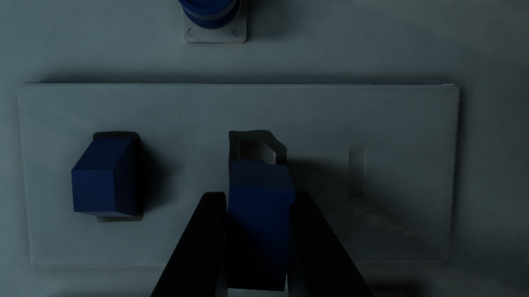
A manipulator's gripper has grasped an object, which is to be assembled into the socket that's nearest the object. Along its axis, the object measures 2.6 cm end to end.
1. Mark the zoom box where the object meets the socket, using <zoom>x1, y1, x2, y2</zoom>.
<zoom>160, 110, 310, 260</zoom>
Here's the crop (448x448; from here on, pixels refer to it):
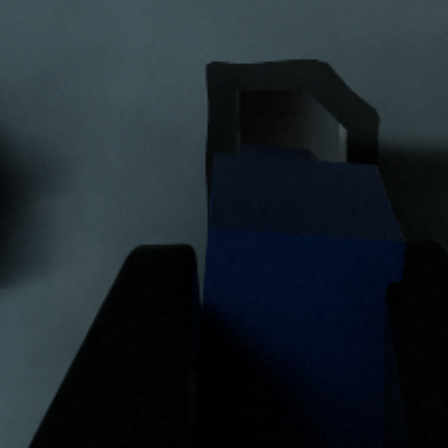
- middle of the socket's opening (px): (291, 191)
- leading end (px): (278, 240)
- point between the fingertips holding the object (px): (266, 283)
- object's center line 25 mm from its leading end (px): (285, 382)
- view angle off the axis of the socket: 11 degrees
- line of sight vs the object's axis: 21 degrees
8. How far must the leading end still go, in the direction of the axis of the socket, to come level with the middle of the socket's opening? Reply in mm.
Hard to tell from nearly end-on: roughly 0 to 9 mm. A look from the side would settle it.
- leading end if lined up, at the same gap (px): (293, 205)
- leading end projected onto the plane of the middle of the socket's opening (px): (277, 223)
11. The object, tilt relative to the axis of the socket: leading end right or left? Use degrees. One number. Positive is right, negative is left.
0
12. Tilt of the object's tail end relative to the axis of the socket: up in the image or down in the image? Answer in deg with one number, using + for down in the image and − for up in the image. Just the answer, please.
8
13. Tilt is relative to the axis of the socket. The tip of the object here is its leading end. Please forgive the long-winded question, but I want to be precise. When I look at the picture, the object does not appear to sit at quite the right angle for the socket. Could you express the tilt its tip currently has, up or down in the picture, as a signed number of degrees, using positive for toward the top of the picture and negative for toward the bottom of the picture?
+8°
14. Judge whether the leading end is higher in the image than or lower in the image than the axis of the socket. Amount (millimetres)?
lower, 3.0 mm
